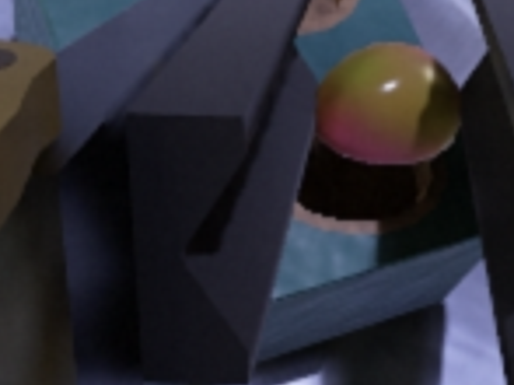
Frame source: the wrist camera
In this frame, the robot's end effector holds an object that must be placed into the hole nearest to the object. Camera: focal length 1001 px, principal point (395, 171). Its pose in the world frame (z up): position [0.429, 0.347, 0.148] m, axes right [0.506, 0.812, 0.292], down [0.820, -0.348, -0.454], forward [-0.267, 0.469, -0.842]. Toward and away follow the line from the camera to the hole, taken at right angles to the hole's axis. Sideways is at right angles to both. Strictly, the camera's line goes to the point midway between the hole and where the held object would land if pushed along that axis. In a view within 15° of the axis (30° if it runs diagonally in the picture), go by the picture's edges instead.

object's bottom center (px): (382, 117)
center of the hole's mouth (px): (356, 165)
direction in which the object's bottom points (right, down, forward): [-0.28, 0.46, 0.84]
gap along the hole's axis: 9.1 mm
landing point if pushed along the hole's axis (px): (364, 149)
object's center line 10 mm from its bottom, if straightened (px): (405, 77)
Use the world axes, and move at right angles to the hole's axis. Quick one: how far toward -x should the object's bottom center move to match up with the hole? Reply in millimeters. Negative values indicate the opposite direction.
-1.7
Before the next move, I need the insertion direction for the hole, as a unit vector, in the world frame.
[0.00, 0.00, -1.00]
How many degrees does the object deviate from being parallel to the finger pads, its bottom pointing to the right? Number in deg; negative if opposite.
-15
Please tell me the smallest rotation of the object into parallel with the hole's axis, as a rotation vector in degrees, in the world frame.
[-1, 0, 0]
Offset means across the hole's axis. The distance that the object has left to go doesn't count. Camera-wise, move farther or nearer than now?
Nearer
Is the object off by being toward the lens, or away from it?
Away from the lens, 2.8 mm.
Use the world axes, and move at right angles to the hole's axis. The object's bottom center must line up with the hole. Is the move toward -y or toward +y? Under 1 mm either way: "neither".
-y
